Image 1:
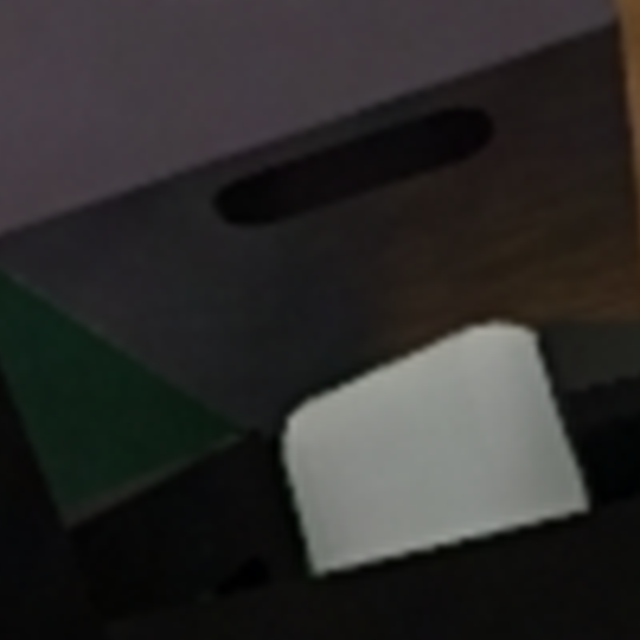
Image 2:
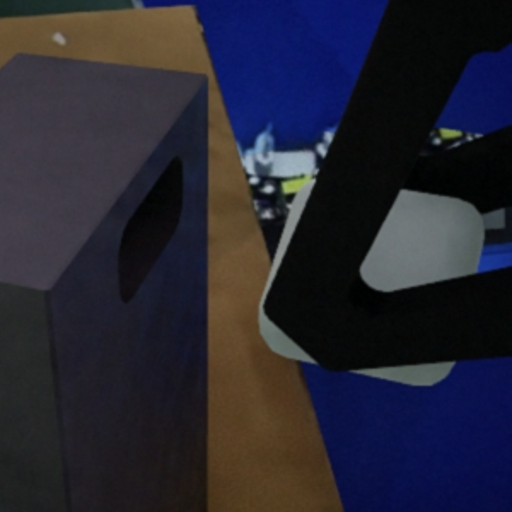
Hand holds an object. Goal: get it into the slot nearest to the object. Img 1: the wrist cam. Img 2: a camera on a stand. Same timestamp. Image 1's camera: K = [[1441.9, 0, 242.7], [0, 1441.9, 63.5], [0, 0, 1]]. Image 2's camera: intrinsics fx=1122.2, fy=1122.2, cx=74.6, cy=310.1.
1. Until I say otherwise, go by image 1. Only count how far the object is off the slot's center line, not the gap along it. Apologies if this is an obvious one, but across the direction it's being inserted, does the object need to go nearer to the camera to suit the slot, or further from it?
nearer
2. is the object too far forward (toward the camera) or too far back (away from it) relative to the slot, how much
too far back, 1.8 mm
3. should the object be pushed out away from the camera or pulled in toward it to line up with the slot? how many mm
pulled in toward the camera, 1.8 mm
